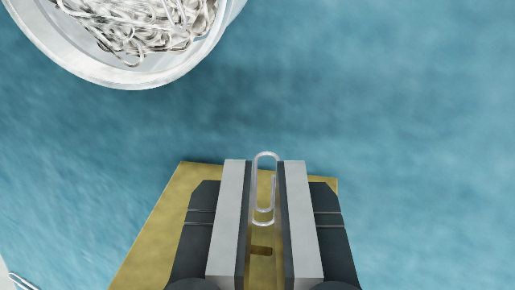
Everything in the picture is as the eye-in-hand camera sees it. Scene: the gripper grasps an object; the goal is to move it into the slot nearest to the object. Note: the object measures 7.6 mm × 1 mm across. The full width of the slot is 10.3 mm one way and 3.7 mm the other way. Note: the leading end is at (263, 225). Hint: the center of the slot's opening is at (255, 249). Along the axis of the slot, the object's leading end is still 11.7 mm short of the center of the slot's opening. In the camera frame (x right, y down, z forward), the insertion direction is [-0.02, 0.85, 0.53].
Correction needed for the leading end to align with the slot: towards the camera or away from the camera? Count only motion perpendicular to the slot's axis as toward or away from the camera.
Away
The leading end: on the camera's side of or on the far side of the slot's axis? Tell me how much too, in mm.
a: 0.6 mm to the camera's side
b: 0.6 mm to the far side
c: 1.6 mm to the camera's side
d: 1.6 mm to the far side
c
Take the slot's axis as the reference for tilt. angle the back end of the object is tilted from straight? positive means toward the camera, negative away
+10°
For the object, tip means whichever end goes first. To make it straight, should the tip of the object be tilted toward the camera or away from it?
The tip should be tilted 10° toward the camera.
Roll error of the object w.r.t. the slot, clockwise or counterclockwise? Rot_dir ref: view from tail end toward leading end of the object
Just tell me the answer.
Counterclockwise
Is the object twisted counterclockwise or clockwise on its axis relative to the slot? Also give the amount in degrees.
Counterclockwise, 9°
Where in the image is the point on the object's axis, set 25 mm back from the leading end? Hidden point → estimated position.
(264, 163)
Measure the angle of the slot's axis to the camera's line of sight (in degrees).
43°
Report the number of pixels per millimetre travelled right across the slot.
3.3
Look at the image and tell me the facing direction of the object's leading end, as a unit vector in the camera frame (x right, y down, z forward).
[-0.01, 0.74, 0.67]
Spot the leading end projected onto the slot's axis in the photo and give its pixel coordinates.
(256, 221)
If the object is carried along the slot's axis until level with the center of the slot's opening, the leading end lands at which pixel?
(262, 254)
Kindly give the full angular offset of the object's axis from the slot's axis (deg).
10°
